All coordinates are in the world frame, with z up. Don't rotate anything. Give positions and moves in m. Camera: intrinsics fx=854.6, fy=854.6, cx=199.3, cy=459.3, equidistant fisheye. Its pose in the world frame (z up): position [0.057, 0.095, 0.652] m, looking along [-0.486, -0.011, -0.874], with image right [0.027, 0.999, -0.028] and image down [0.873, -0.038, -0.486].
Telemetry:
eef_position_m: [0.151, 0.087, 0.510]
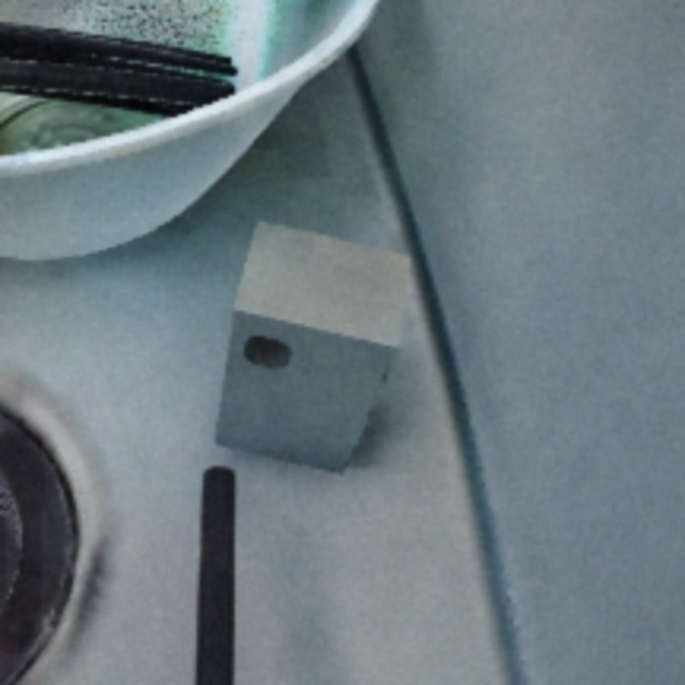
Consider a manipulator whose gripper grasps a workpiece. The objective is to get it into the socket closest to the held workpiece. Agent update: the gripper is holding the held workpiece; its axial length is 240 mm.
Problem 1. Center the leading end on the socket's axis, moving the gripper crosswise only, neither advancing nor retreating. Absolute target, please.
[0.152, 0.092, 0.519]

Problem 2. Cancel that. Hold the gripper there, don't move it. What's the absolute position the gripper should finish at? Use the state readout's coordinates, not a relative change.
[0.151, 0.087, 0.510]
